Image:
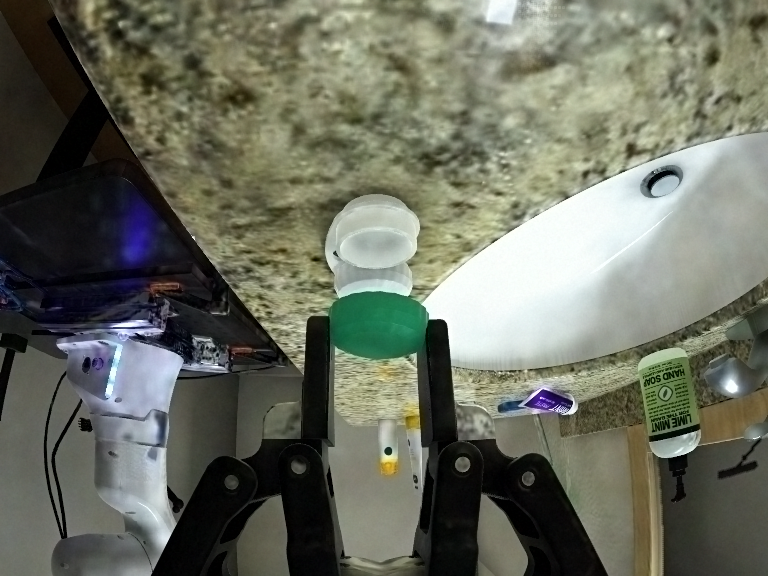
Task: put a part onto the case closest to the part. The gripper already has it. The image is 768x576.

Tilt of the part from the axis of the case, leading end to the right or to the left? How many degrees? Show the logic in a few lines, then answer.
Leading end at (378, 316)
10 mm back along its center line: (377, 345)
If it were straight, that would be at (379, 346)
The difference has a component of 2.4 px to the left
At about 3.28 px/mm, that's 2.4 / 3.28 = 0.7 mm
Its rear end leans asin(0.7 / 10) = 4° that way, so its leading end points to the right
So: Right, 4°

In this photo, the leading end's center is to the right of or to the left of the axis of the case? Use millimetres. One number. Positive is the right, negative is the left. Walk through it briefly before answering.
Leading end at (378, 316), case at (376, 249)
Gap along the axis ≈ 21.9 mm
Pushed straight on, it lands at (377, 256)
Its miss has a component of 0.3 px to the right
Scale that way ≈ 2.98 px/mm
Offset = 0.3 / 2.98 = 0.1 mm
So: +0.1

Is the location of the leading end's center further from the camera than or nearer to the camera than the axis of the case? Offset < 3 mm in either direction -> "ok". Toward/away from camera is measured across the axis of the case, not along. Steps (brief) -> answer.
Leading end at (378, 316), case at (376, 249)
Gap along the axis ≈ 21.9 mm
Pushed straight on, it lands at (377, 256)
Its miss has a component of 6.1 px further from the camera
Scale that way ≈ 1.5 px/mm
Offset = 6.1 / 1.5 = 4.1 mm
So: Further

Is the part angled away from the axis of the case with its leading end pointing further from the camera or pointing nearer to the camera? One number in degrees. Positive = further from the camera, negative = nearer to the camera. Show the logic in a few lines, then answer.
If it were straight, the part would be seen about 69° from end-on
It's seen about 63° from end-on
Its rear end leans 69 - 63 = 6° nearer to the camera, so its leading end points further from the camera
So: +6

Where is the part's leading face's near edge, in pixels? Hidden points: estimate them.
(378, 290)

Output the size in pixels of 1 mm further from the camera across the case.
1.5
